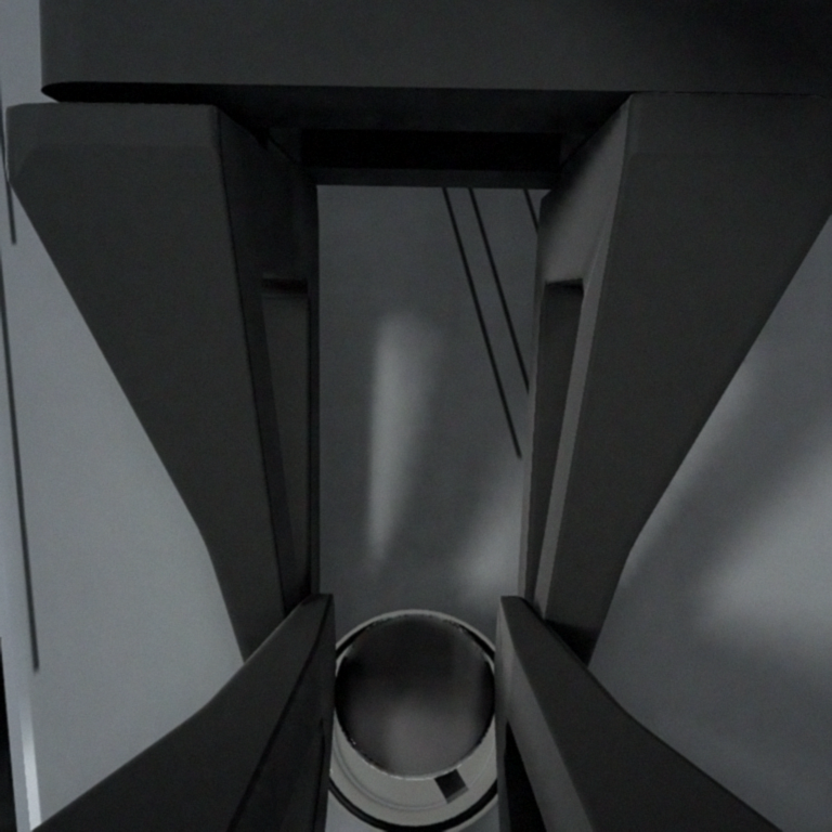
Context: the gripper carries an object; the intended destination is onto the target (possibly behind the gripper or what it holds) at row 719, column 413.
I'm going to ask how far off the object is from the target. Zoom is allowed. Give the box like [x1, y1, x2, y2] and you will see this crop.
[110, 462, 480, 832]
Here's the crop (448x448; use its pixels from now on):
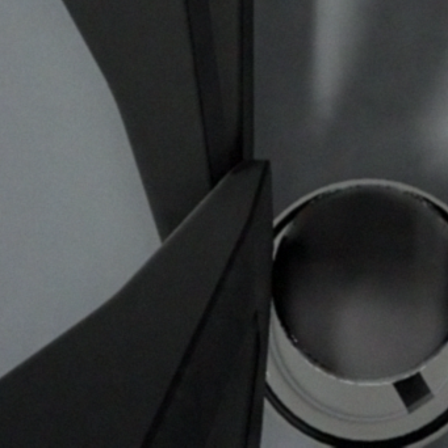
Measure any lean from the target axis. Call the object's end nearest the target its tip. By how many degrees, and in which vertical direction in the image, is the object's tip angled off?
5° down
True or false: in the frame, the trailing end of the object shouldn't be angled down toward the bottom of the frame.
False
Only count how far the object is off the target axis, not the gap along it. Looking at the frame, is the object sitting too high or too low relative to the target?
Too high
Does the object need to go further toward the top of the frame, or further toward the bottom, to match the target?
Further toward the bottom
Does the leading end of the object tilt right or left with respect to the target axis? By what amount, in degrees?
left, 1°
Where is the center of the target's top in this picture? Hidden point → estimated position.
(367, 311)
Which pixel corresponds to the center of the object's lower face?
(369, 282)
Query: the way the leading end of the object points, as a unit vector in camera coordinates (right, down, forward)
[-0.01, 0.41, 0.91]
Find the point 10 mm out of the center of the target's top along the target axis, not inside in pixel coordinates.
(366, 309)
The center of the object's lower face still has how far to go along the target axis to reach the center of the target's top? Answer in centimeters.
Hard to tell from nearly end-on: about 0.00 to 1.20 cm. A look from the side would help.
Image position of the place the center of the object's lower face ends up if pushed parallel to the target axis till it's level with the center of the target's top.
(369, 284)
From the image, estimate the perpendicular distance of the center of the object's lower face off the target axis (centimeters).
0.28 cm
